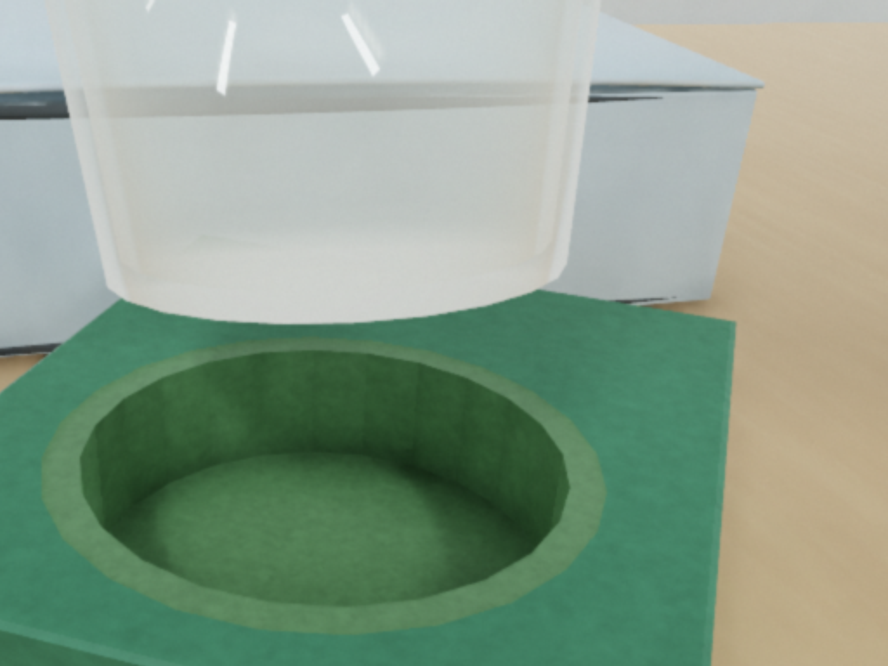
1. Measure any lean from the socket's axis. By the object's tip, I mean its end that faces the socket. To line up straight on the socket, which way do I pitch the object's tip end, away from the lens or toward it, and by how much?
Away from the lens, 9°
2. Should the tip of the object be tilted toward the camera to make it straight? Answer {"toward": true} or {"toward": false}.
{"toward": false}
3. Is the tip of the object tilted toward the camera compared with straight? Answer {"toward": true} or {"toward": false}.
{"toward": true}
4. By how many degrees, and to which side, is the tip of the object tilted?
5° to the right
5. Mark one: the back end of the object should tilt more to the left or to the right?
right
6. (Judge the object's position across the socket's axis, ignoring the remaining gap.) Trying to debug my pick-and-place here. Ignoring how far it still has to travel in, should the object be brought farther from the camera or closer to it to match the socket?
Closer
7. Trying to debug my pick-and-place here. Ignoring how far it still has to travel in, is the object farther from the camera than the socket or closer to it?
Farther
